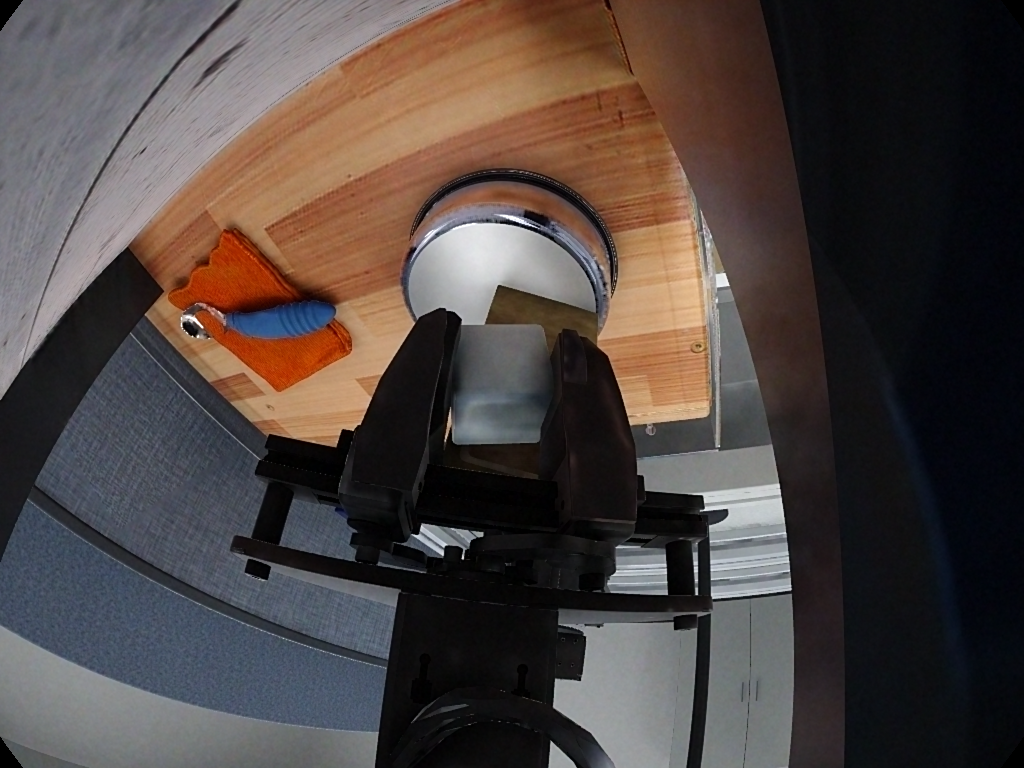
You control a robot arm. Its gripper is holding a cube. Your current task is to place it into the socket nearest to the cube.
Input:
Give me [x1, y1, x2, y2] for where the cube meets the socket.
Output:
[350, 270, 620, 540]
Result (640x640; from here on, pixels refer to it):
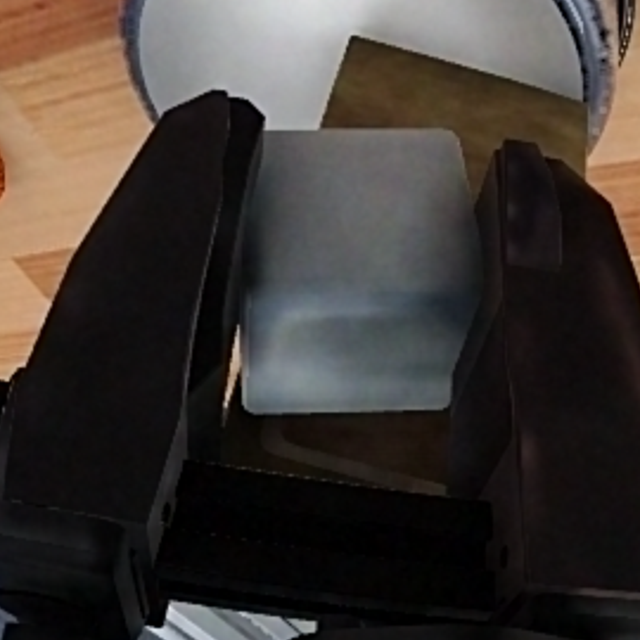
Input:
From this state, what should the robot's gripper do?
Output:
Tilt the cube's tail end 5° to the right, pivoting on its leading end. Twist it 17° clockwise, as seen from its tail end. Shift the cube 10 mm to the right. Then slide it straight in.
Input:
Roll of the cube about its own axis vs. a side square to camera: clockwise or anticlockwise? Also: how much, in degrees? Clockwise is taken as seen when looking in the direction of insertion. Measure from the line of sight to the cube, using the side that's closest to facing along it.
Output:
13° anticlockwise
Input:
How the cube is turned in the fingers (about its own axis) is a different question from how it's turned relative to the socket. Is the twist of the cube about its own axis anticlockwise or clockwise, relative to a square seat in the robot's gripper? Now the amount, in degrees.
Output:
11° anticlockwise
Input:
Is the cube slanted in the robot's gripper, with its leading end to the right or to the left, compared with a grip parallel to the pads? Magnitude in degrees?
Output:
1° right
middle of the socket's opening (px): (409, 378)
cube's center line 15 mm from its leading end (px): (350, 259)
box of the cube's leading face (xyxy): [235, 257, 450, 419]
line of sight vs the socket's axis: 34°
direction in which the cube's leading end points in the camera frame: [-0.13, 0.60, 0.79]
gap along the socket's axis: 2 mm
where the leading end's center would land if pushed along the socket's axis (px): (335, 343)
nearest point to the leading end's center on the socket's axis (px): (414, 369)
